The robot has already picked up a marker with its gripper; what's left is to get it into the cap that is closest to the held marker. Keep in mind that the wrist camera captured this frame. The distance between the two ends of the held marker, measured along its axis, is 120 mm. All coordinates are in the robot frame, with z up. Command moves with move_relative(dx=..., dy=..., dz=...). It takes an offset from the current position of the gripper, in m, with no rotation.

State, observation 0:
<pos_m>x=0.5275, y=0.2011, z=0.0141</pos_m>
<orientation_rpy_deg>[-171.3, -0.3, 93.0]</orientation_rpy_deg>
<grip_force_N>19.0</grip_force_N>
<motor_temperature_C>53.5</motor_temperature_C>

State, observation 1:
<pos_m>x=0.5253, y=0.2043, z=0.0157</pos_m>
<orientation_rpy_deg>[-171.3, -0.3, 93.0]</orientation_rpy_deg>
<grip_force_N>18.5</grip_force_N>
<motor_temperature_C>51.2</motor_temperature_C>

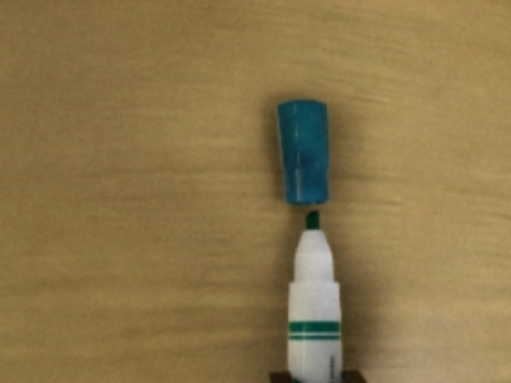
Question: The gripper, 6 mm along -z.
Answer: move_relative(dx=0.0000, dy=0.0000, dz=-0.0060)
